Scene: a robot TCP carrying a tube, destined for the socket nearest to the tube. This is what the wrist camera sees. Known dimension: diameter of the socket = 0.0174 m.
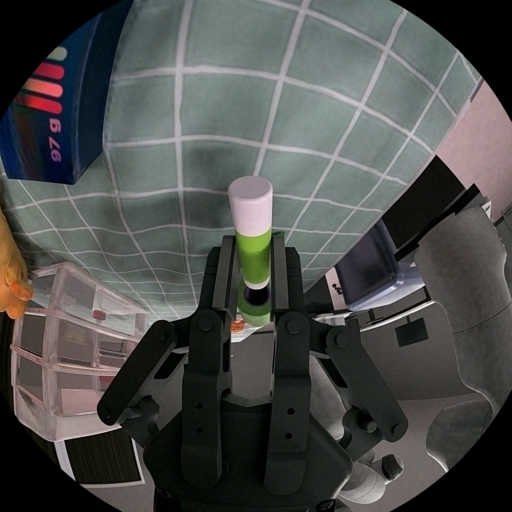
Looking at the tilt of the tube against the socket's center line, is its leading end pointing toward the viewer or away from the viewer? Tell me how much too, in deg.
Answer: 5° toward
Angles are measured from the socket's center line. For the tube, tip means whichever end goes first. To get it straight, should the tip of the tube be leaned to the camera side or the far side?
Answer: Lean it 5° to the far side.
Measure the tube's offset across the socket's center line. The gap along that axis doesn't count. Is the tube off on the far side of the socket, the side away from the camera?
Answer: Yes
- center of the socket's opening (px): (257, 294)
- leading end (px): (256, 278)
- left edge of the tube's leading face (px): (243, 279)
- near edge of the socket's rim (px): (257, 305)
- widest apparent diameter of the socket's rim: 23 px
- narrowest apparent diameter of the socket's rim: 22 px
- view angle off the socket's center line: 19°
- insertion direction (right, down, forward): [0.02, 0.49, 0.87]
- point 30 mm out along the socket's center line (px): (256, 278)
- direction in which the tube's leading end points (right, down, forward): [0.04, 0.57, 0.82]
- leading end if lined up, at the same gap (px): (256, 281)
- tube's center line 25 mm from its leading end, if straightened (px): (255, 259)
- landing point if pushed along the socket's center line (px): (257, 291)
